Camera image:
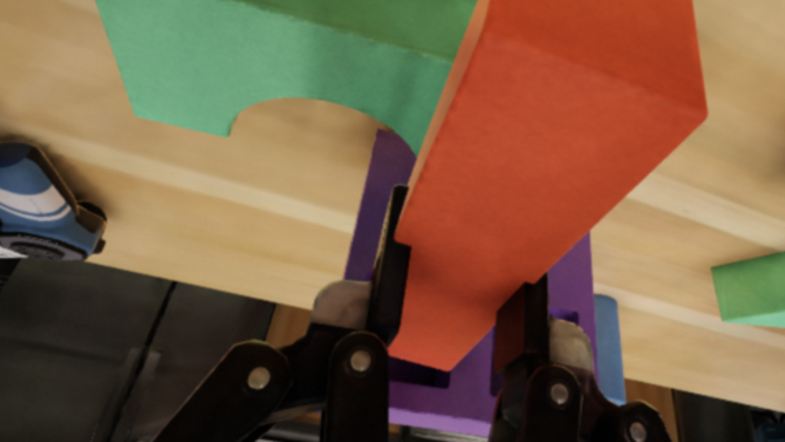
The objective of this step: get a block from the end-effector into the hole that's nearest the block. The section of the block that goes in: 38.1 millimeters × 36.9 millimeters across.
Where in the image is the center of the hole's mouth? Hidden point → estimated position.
(407, 327)

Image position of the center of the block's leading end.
(414, 311)

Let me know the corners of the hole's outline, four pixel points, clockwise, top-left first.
(367, 270), (459, 288), (449, 389), (346, 373)

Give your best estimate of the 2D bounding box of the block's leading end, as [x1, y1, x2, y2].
[353, 254, 467, 373]

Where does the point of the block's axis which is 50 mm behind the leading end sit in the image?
(448, 257)

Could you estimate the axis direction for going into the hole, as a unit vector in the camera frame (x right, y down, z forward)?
[-0.29, 0.53, 0.80]

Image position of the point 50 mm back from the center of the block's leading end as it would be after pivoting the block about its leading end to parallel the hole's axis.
(449, 261)

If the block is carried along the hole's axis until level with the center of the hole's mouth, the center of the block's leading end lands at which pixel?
(408, 320)

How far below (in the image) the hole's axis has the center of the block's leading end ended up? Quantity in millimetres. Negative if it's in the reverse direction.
-3

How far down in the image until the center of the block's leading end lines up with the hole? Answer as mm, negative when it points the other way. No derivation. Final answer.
+3

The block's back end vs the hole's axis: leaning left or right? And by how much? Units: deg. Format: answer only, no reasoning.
left, 1°

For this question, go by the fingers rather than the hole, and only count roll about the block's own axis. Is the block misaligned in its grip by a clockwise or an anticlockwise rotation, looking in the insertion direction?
Clockwise

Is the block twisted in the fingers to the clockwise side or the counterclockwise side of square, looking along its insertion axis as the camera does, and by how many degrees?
the clockwise side, 6 degrees

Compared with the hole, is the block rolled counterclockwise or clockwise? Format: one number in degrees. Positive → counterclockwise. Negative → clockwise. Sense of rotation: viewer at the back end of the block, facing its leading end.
-6

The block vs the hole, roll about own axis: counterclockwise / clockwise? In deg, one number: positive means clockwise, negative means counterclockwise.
+6

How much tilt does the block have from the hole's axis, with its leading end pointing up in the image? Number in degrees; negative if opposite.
-1
